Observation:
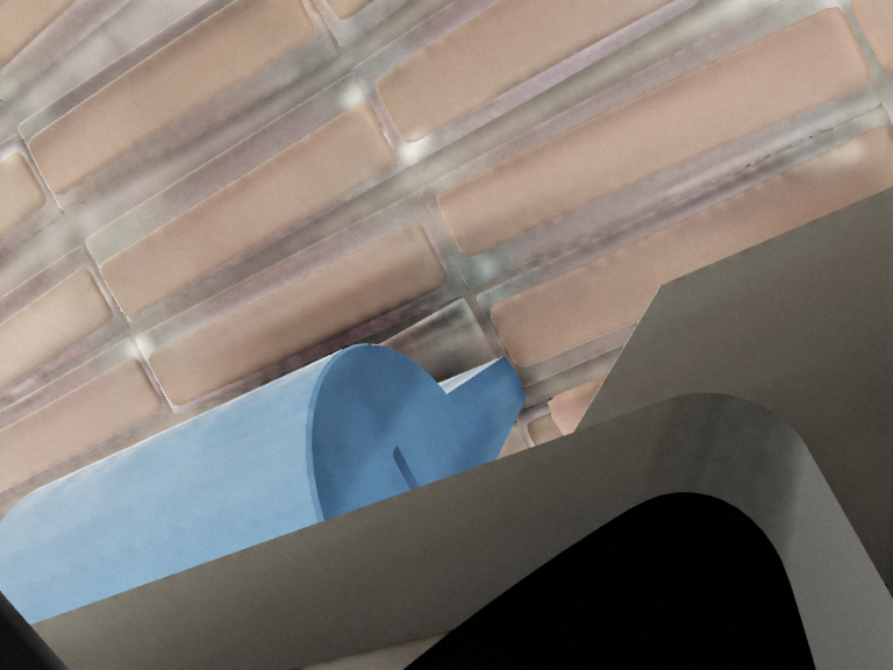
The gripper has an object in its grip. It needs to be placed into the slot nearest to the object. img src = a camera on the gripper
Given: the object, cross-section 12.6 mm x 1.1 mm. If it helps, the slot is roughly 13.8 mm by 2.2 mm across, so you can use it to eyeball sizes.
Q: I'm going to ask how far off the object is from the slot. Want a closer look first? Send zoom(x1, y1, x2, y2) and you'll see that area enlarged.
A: zoom(330, 290, 710, 670)
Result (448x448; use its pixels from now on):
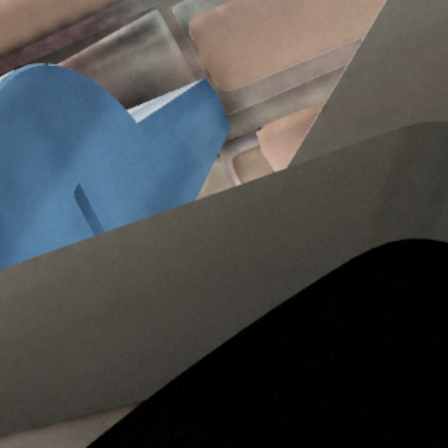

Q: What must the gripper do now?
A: Tilt the object's tail end 6 deg away from the viewer, pivoting on its leading end. Twist it 12 deg clockwise, as seen from its tail end. Shift the object 2.0 mm away from the viewer. Then push it straight in.

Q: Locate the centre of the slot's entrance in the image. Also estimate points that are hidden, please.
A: (103, 241)

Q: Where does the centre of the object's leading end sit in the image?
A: (280, 181)

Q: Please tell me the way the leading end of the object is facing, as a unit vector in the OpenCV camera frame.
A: [-0.77, 0.35, 0.54]

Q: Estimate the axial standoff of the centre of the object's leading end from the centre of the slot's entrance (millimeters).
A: 22.8 mm

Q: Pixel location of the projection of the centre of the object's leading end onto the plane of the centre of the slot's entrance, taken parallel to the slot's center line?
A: (95, 247)
